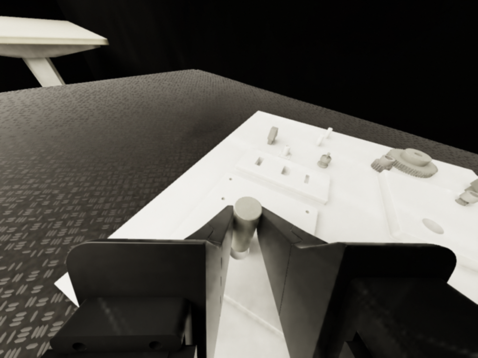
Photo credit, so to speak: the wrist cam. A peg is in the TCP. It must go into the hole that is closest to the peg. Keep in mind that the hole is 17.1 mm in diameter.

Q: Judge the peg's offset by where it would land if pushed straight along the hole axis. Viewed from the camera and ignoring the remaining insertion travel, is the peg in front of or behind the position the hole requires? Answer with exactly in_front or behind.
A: behind

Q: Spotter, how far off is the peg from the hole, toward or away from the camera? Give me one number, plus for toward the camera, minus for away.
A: -2.1 mm

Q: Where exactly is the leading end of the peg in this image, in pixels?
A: [240, 242]

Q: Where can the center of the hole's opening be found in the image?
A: [238, 248]

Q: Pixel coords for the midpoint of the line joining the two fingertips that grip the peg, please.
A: [242, 213]

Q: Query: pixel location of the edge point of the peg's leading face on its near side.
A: [237, 252]

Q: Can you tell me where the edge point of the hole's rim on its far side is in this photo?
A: [240, 238]

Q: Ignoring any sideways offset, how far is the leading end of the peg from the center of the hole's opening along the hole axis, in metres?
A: 0.0075 m

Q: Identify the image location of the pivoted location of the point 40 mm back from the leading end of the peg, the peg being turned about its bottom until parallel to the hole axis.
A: [245, 214]

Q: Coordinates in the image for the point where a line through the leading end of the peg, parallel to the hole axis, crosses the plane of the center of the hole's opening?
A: [239, 245]

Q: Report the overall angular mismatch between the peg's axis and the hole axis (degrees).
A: 1°
